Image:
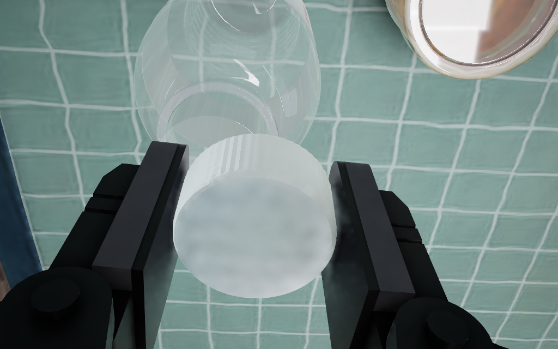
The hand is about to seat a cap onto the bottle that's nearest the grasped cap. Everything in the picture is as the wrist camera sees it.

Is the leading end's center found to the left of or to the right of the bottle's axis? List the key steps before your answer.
Leading end at (257, 199), bottle at (212, 166)
Gap along the axis ≈ 14.3 mm
Pushed straight on, it lands at (259, 163)
Its miss has a component of 46.0 px to the right
Scale that way ≈ 4.34 px/mm
Offset = 46.0 / 4.34 = 10.6 mm
Answer: right
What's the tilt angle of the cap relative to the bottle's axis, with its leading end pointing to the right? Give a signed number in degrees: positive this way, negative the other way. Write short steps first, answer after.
Leading end at (257, 199)
10 mm back along its center line: (255, 229)
If it were straight, that would be at (255, 229)
The difference has a component of 0.5 px to the left
At about 5.34 px/mm, that's 0.5 / 5.34 = 0.1 mm
Its rear end leans asin(0.1 / 10) = 1° that way, so its leading end points to the right
Answer: 1
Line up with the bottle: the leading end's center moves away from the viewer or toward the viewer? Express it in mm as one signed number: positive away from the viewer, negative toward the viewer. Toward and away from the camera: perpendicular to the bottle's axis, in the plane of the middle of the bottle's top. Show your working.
Leading end at (257, 199), bottle at (212, 166)
Gap along the axis ≈ 14.3 mm
Pushed straight on, it lands at (259, 163)
Its miss has a component of 9.6 px toward the viewer
Scale that way ≈ 3.69 px/mm
Offset = 9.6 / 3.69 = 2.6 mm
Answer: 2.6
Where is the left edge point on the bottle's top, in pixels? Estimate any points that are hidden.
(154, 159)
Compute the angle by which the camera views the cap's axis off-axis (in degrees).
35
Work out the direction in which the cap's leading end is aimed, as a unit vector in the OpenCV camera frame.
[0.00, -0.53, 0.85]
